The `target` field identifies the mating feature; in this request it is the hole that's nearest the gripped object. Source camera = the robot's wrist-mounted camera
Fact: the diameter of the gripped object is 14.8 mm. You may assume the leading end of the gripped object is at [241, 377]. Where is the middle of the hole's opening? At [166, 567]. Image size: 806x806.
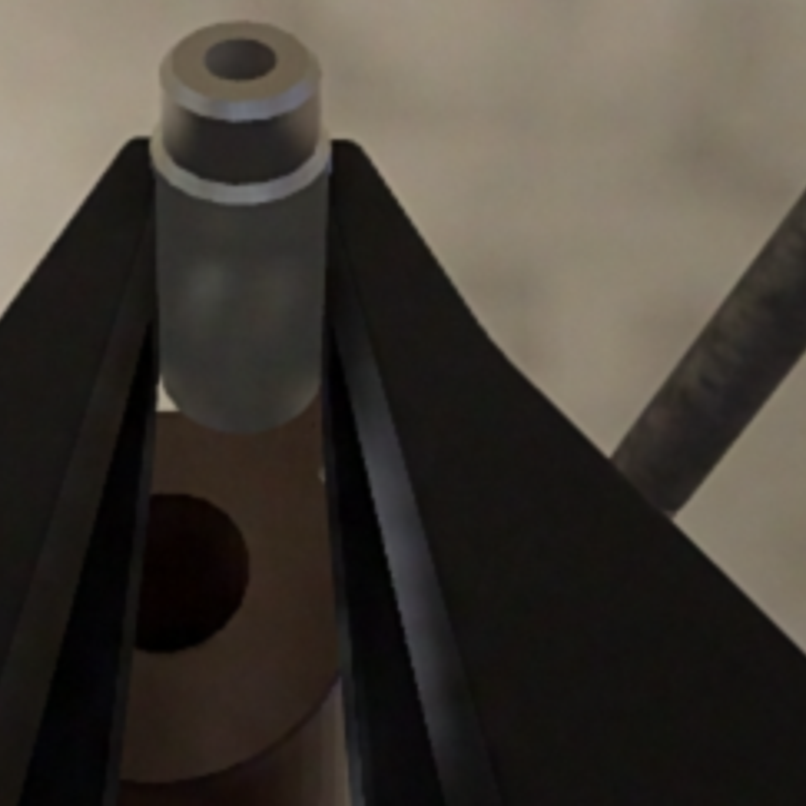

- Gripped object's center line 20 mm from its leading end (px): [240, 199]
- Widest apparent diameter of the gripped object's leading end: 154 px
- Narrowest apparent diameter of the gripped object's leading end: 128 px
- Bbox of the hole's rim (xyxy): [83, 492, 249, 652]
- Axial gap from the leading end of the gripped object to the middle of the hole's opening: 29 mm
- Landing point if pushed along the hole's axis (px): [243, 605]
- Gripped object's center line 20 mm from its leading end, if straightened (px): [239, 193]
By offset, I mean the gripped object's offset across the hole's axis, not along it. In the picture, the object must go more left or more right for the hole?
More left
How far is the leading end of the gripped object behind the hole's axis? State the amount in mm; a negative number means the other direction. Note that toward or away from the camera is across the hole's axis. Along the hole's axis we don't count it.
-4
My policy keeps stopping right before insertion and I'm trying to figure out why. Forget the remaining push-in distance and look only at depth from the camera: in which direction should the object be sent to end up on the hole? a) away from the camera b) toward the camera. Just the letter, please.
a
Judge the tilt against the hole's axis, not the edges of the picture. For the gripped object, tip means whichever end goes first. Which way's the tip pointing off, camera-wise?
Away from the camera.
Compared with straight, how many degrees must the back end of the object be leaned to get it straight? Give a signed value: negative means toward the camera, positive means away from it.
+2.2°
